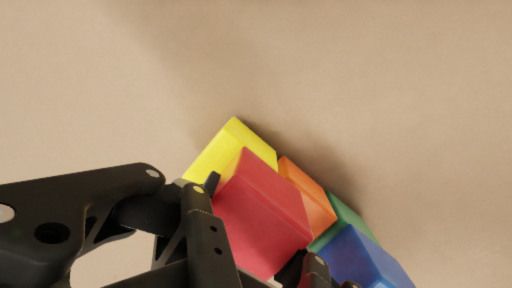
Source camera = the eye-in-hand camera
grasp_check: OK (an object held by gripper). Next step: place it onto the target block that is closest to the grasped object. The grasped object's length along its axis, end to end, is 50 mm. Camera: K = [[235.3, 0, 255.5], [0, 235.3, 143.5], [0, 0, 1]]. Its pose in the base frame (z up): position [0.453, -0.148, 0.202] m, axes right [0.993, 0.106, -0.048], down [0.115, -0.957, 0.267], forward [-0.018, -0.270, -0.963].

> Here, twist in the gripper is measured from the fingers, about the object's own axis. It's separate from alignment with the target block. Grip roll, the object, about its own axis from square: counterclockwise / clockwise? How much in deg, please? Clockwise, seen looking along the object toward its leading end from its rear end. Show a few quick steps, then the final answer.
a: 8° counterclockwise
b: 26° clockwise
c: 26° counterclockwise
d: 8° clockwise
Across its leading end, its midline runs from (221, 171) to (276, 214)
Square in the fingers, that would run from (218, 174) to (279, 211)
So it's rolled about 8° clockwise
So: d
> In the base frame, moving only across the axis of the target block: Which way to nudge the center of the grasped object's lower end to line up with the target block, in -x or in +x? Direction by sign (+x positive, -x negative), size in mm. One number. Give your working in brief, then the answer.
Move right ≈ -16.8 mm, along [0.99, -0.15, 0.00]
Move away from the camera ≈ -5.9 mm, along [-0.15, -0.99, 0.00]
x: -16.8 × 0.99 + -5.9 × -0.15 = -15.7 mm
So: -15.7
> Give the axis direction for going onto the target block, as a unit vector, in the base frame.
[0.00, 0.00, -1.00]
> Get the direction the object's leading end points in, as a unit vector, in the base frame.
[0.00, 0.01, -1.00]
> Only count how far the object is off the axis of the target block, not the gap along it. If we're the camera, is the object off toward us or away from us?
away from us
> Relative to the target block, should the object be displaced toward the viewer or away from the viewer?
Toward the viewer
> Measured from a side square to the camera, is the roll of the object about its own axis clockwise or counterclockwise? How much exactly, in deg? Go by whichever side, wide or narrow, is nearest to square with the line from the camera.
32° clockwise
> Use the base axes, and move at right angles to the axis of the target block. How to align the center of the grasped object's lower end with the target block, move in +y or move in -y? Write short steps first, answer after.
Move right ≈ -16.8 mm, along [0.99, -0.15, 0.00]
Move away from the camera ≈ -5.9 mm, along [-0.15, -0.99, 0.00]
y: -16.8 × -0.15 + -5.9 × -0.99 = 8.4 mm
So: +y
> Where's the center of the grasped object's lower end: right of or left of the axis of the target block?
right
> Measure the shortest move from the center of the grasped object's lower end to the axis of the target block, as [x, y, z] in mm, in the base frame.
[-15.6, 8.4, 0.0]
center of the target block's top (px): (229, 175)
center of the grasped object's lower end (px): (249, 193)
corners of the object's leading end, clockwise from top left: (244, 144), (301, 190), (253, 237), (199, 196)
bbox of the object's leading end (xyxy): [199, 144, 301, 237]
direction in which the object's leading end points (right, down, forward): [0.05, -0.27, 0.96]
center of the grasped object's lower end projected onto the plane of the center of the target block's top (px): (250, 189)
